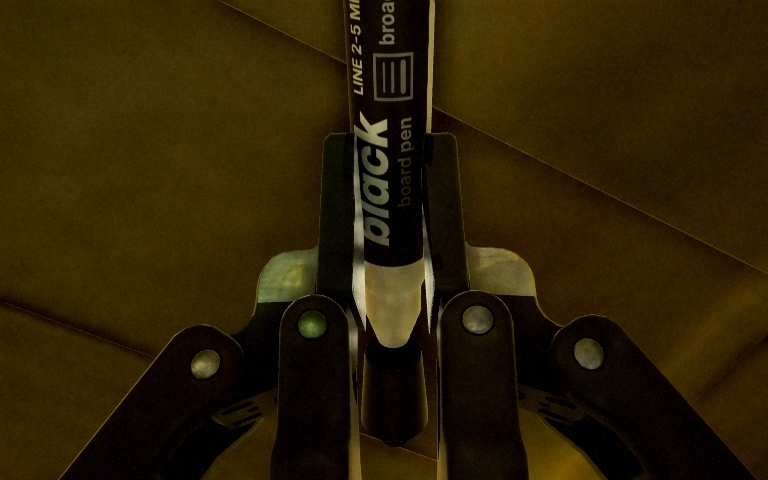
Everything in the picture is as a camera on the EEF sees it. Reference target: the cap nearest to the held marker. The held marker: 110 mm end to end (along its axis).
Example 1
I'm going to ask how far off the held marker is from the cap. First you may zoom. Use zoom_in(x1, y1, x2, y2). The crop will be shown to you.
zoom_in(240, 190, 460, 410)
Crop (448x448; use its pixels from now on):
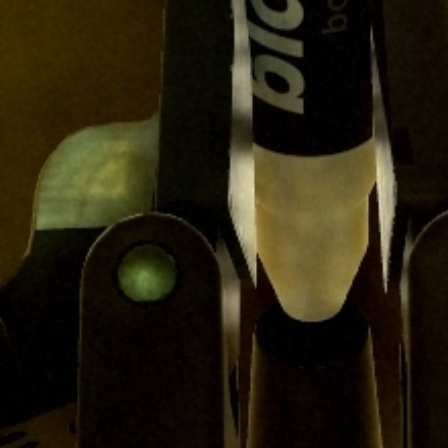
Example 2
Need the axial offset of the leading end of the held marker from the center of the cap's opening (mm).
3.1
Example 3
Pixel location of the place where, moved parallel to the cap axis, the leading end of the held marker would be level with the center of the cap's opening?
[312, 320]
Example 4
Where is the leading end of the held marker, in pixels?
[312, 301]
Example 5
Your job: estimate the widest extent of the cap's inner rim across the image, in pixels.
112
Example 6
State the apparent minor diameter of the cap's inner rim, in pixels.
72
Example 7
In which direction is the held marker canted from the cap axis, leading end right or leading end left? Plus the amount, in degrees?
0°
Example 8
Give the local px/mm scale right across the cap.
7.6
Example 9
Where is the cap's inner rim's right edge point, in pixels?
[368, 330]
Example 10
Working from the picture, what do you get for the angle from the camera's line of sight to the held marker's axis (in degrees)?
50
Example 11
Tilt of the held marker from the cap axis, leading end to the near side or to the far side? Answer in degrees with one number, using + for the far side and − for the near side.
1
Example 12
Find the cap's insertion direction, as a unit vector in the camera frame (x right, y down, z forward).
[0.02, 0.87, 0.50]
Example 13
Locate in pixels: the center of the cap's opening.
[311, 332]
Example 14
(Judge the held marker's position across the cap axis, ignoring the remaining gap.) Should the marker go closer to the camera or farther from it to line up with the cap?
Closer
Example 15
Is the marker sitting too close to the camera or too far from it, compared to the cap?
Too far
